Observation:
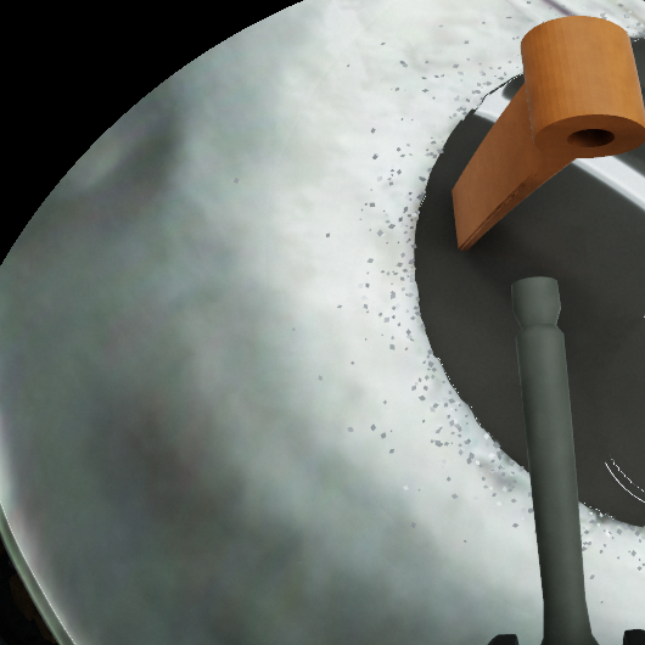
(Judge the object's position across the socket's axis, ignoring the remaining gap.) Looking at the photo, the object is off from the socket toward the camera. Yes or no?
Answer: Yes
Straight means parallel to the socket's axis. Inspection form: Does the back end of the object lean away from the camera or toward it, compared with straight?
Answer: The back end leans 9° toward the camera.
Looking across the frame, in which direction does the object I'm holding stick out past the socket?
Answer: To the left.
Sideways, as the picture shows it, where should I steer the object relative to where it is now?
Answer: Further right
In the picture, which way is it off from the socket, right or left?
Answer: left
